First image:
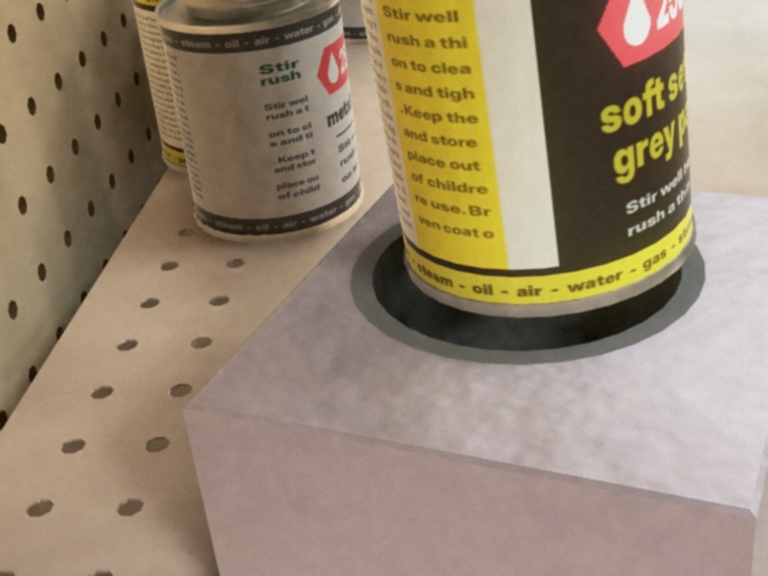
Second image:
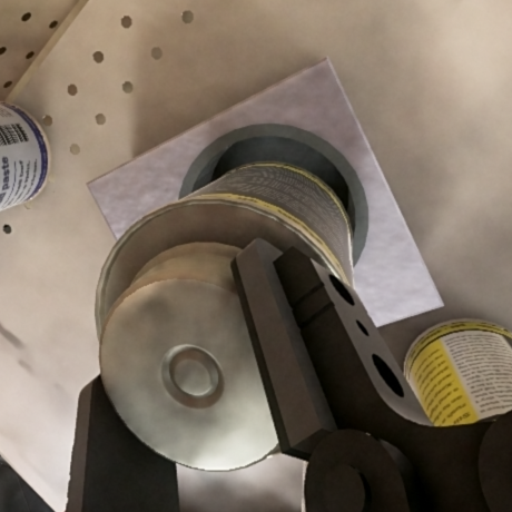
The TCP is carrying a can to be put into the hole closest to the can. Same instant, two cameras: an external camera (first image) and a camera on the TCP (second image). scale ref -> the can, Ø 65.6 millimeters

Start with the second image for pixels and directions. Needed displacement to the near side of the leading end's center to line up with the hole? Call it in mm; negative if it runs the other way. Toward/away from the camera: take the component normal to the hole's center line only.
5.5
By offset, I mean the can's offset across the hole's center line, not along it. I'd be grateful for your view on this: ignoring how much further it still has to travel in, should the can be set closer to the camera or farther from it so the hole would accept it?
closer
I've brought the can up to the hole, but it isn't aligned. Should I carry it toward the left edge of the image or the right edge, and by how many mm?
The left edge, 3.3 mm
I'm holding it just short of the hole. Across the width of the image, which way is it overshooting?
To the right.
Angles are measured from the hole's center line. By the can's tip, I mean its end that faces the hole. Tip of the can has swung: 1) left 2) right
2
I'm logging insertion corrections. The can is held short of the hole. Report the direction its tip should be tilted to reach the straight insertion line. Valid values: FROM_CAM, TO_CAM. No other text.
TO_CAM
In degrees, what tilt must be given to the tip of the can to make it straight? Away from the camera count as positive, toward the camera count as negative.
-2.0°
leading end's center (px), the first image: (547, 241)
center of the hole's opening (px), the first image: (524, 266)
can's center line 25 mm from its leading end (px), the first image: (536, 140)
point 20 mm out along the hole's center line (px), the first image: (521, 189)
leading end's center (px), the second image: (269, 239)
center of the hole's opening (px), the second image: (268, 219)
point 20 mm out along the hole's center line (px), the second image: (262, 234)
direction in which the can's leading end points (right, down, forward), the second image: [0.28, -0.15, 0.95]
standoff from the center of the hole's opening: 8.3 mm
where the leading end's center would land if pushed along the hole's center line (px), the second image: (271, 233)
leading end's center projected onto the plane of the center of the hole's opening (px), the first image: (548, 273)
